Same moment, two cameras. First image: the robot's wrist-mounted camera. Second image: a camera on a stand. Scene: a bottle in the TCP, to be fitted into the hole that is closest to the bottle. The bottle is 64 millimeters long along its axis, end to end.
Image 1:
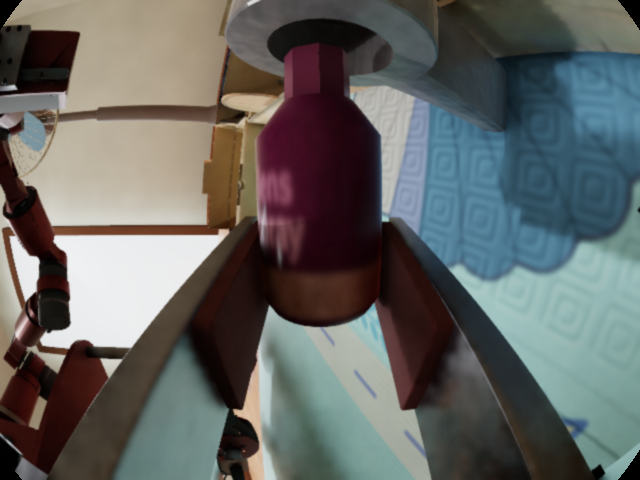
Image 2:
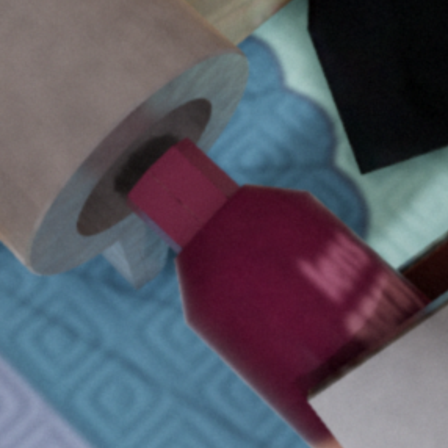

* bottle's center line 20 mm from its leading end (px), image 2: (239, 249)
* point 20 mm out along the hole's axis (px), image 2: (226, 245)
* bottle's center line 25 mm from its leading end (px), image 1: (319, 151)
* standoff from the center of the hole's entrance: 2 mm
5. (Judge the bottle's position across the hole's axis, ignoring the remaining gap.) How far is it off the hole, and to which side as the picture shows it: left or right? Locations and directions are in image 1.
3 mm to the left
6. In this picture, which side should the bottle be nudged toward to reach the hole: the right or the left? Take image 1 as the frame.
It should be nudged toward the right.
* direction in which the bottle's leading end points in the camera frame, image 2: [-0.73, -0.68, 0.08]
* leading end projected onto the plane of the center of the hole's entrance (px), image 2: (146, 161)
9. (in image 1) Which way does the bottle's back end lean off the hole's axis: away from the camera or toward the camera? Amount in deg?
0°
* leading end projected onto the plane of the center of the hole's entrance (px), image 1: (317, 48)
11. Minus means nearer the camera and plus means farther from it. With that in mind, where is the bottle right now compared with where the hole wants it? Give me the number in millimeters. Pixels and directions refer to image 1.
-1 mm
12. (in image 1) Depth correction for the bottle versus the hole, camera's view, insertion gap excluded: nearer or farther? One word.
farther
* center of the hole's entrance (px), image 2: (147, 168)
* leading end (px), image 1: (316, 56)
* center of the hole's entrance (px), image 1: (329, 52)
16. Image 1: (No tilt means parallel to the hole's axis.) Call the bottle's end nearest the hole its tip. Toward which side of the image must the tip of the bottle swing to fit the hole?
Right
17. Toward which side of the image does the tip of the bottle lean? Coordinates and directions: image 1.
Left
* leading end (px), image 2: (156, 170)
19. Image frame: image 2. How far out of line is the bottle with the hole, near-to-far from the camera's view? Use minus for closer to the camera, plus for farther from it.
-3 mm
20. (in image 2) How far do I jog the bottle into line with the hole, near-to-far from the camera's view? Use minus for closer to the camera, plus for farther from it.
+3 mm
